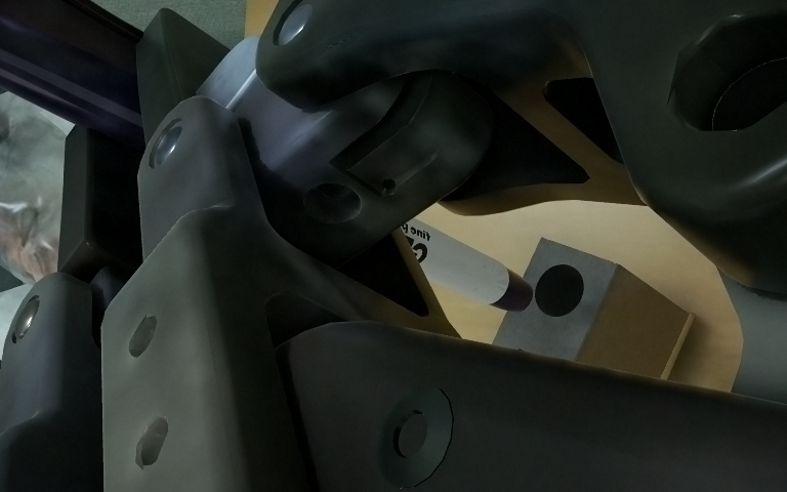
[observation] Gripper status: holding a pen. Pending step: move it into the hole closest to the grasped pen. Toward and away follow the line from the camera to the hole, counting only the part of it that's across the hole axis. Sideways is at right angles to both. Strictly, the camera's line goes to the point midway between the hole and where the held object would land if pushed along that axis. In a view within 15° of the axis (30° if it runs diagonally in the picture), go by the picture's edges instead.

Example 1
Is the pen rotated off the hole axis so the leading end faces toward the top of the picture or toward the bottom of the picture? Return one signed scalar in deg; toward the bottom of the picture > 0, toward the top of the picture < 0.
-1

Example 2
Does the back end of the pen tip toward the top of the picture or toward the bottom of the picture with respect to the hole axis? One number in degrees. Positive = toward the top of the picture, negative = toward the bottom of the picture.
-1

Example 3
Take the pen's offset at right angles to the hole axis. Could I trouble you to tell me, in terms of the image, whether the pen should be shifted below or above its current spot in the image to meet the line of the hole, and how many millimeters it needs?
Above, 6.1 mm

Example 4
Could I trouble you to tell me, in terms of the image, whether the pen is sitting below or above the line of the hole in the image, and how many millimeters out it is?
Below, 6.1 mm
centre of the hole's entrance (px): [558, 290]
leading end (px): [522, 298]
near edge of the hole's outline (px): [580, 301]
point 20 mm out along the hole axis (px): [519, 267]
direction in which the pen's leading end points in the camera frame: [0.63, 0.30, 0.71]
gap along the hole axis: 16.2 mm
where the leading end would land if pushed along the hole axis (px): [554, 315]
